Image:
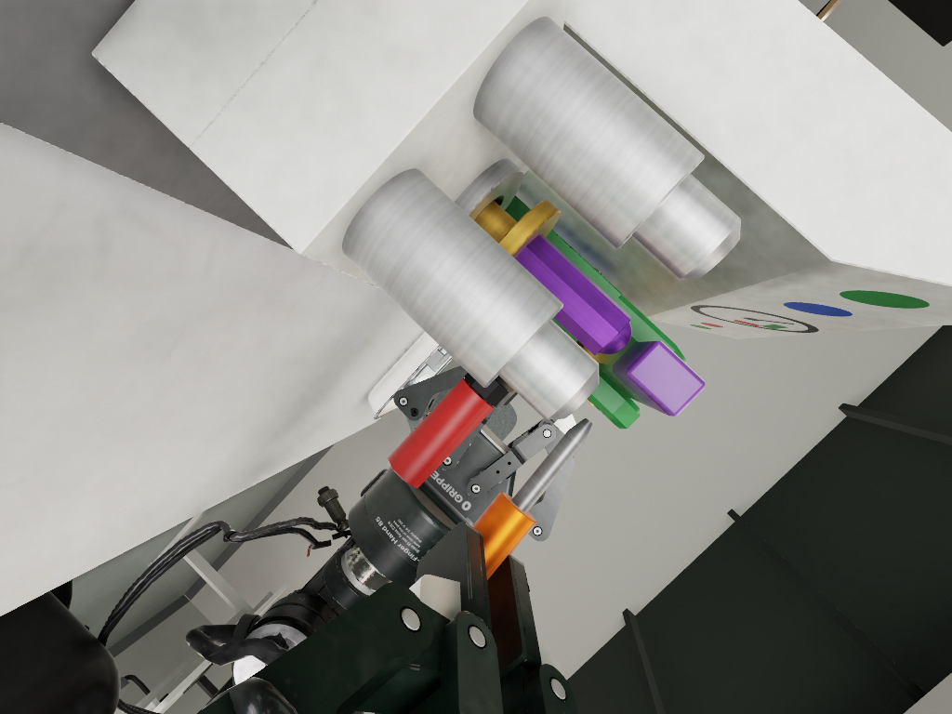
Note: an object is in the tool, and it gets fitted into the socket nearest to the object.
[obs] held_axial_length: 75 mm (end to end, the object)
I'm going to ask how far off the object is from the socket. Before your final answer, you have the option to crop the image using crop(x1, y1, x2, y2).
crop(520, 350, 650, 480)
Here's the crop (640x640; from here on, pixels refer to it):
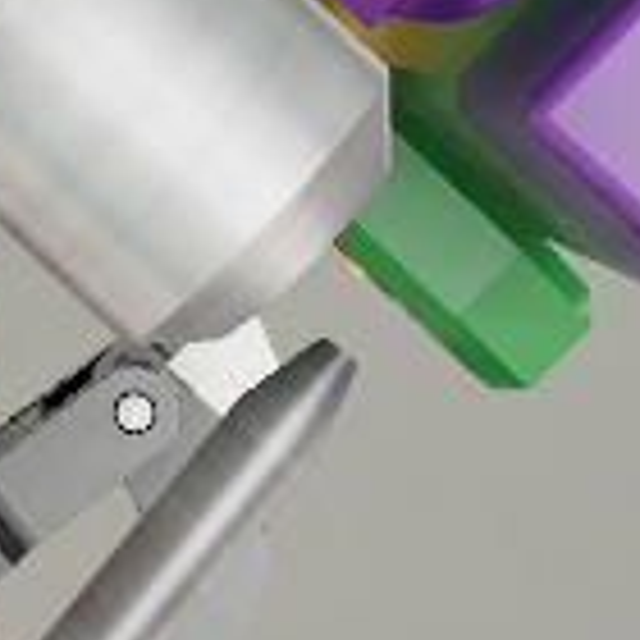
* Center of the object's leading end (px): (340, 350)
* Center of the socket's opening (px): (347, 254)
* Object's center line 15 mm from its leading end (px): (185, 541)

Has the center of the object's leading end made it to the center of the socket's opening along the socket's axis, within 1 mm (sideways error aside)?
No
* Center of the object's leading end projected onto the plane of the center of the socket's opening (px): (391, 298)
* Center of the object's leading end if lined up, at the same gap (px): (294, 308)

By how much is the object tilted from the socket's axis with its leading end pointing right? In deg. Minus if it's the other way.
-5

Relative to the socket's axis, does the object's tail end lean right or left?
Right

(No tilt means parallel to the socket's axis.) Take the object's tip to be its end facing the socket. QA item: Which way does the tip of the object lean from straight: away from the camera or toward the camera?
The tip leans 4° away from the camera.

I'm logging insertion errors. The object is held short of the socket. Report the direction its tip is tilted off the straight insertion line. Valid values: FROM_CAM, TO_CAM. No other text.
FROM_CAM
